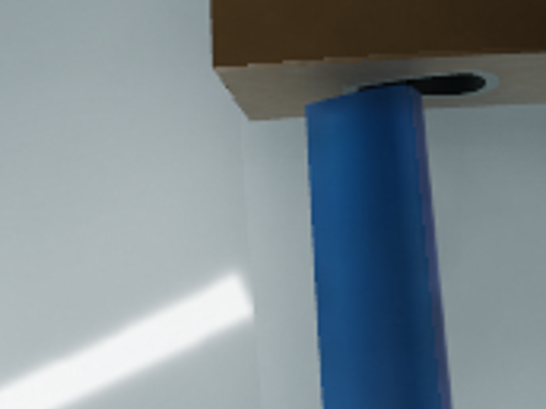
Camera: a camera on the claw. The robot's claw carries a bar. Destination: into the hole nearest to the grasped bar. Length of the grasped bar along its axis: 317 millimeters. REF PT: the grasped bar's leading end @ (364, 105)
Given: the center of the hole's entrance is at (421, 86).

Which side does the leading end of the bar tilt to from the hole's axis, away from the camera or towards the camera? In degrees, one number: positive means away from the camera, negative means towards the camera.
+15.4
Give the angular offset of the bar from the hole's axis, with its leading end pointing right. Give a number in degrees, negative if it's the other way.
-1.4
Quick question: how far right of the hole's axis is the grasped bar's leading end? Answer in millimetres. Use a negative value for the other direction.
-6.7
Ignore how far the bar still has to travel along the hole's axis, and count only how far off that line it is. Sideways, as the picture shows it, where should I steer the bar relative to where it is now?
Further right
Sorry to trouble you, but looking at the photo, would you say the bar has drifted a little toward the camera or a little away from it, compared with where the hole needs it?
toward
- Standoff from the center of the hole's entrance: 3.1 mm
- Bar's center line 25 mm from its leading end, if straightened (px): (377, 327)
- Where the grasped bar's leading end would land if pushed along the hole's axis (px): (362, 78)
